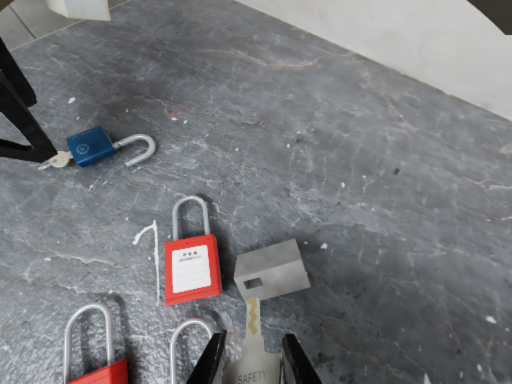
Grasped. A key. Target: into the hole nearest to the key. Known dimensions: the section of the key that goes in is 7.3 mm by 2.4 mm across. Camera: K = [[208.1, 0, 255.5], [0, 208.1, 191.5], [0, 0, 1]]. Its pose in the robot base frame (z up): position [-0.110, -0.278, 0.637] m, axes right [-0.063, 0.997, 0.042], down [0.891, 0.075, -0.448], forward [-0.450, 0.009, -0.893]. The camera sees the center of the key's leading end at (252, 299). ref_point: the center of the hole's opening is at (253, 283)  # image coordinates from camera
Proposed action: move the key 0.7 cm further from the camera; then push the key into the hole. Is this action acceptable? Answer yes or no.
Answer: No. Twist the key 2° anticlockwise, as seen from its back end. Then make that move, and push it straight in.
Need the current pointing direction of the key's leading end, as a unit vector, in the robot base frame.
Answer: [-0.71, -0.03, -0.71]
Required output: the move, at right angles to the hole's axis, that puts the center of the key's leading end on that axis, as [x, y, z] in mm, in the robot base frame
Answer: [5.2, 0.2, -5.2]
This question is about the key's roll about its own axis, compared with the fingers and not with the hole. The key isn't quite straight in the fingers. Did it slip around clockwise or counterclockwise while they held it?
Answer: It slipped around counterclockwise, 18 degrees.
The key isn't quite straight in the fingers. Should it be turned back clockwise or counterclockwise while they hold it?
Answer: It should be turned back clockwise, 18 degrees.
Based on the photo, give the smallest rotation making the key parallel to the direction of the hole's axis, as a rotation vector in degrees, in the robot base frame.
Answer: [1, 0, -1]
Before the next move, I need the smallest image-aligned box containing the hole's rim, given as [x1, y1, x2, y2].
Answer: [243, 276, 263, 289]
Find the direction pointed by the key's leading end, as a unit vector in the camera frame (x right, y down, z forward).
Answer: [-0.01, -0.32, 0.95]
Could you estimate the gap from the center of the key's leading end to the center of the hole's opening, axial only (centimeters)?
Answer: 2.0
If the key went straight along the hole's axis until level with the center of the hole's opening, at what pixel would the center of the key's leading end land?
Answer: (253, 274)
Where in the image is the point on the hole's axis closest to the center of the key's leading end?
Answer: (252, 309)
